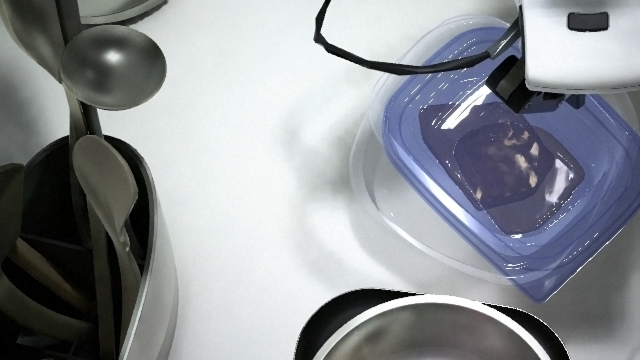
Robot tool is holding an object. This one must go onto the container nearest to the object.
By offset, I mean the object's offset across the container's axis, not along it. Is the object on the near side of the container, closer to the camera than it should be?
Yes

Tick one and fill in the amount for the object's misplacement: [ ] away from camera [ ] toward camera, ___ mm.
Toward camera, 21 mm

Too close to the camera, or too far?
Too close.

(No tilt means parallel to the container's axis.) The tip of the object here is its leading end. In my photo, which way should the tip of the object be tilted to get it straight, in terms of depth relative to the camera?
Toward the camera

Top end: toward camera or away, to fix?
away

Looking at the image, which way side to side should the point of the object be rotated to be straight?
Left

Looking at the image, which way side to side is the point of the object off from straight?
Right

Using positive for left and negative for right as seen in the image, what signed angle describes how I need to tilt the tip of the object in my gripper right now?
4°

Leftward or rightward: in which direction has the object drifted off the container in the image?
Rightward
